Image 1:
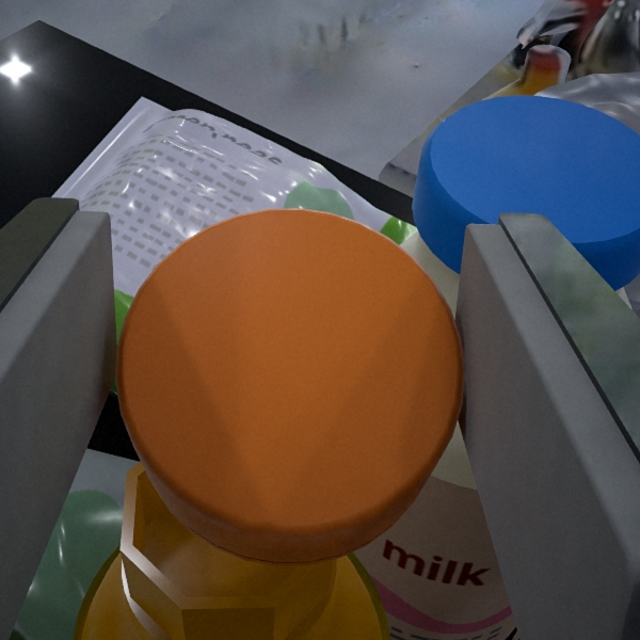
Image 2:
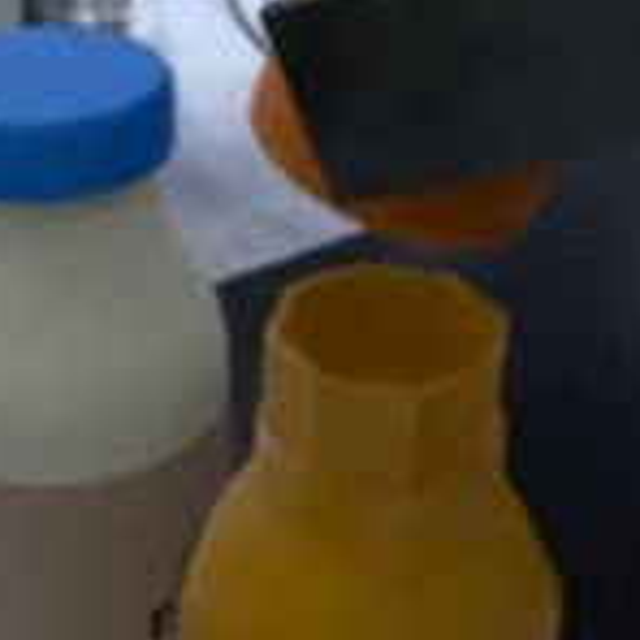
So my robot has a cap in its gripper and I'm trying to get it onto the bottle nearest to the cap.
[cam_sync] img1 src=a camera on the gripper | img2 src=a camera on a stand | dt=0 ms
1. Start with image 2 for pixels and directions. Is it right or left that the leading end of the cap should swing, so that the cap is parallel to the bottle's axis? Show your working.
Leading end at (391, 155)
10 mm back along its center line: (426, 78)
If it were straight, that would be at (396, 68)
The difference has a component of 30.7 px right
At about 9.67 px/mm, that's 30.7 / 9.67 = 3.2 mm
Its upper end leans asin(3.2 / 10) = 19° that way, so its leading end points left
Answer: Right
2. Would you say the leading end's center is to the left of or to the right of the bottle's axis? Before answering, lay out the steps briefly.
Leading end at (391, 155), bottle at (388, 324)
Gap along the axis ≈ 16.9 mm
Pushed straight on, it lands at (382, 291)
Its miss has a component of 7.8 px left
Scale that way ≈ 9.07 px/mm
Offset = 7.8 / 9.07 = 0.9 mm
Answer: Left
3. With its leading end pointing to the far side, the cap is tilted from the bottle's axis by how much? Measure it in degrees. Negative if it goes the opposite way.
+5
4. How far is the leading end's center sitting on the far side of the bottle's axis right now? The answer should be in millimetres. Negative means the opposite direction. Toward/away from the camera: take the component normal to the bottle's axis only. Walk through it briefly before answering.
Image 2: leading end at (391, 155), bottle at (388, 324)
Image 1: leading end at (287, 412), bottle at (227, 508)
Let g be the gap along the axis, d the offset away from image 2's camera, and s the offset to the right in image 2
s ≈ -0.9 mm
In image 2 it looks 18.0 mm out along the axis: 0.84 g + 0.54 d = 18.0
In image 1 it looks 6.7 mm across the axis (right is positive): 0.99 d + 0.11 s = 6.7
Solving: g = 17.0 mm, d = 6.9 mm
Answer: +6.9
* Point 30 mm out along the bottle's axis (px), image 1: (222, 349)
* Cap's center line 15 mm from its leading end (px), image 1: (289, 366)
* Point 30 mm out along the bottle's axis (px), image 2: (405, 66)
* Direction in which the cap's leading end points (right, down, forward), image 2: [-0.34, 0.80, 0.50]
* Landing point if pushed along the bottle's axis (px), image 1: (282, 493)
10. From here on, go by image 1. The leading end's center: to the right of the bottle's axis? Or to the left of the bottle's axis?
Right
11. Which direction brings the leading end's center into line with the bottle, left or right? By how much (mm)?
Left, 6.6 mm
